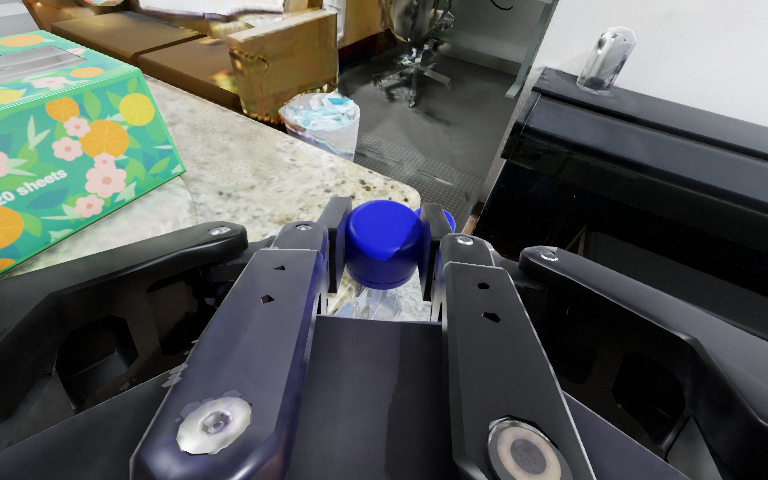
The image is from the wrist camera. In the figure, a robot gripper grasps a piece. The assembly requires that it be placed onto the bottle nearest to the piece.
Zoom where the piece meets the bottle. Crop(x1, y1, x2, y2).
crop(290, 200, 460, 370)
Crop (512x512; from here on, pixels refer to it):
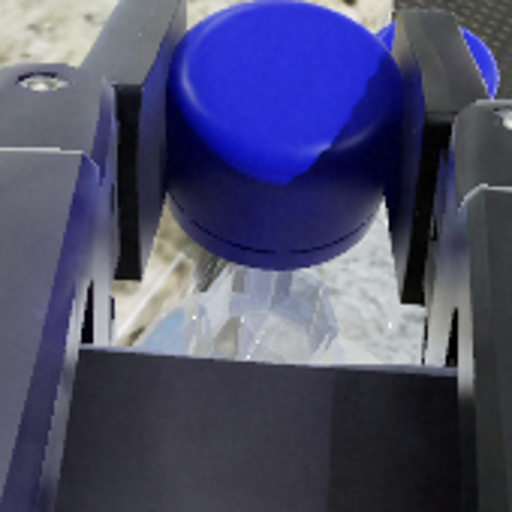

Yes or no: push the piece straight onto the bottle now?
No. Shift the piece 2.3 mm to the right and 2.7 mm away from the viewer. Then guide it straight on.

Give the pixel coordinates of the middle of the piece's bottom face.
x=272, y=178

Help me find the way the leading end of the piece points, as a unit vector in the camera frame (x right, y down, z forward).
[-0.10, 0.66, 0.74]

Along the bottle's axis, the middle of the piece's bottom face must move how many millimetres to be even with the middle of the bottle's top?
39.9 mm

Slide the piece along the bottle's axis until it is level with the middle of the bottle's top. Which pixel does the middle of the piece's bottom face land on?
x=252, y=329

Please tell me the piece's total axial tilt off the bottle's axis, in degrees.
0 deg
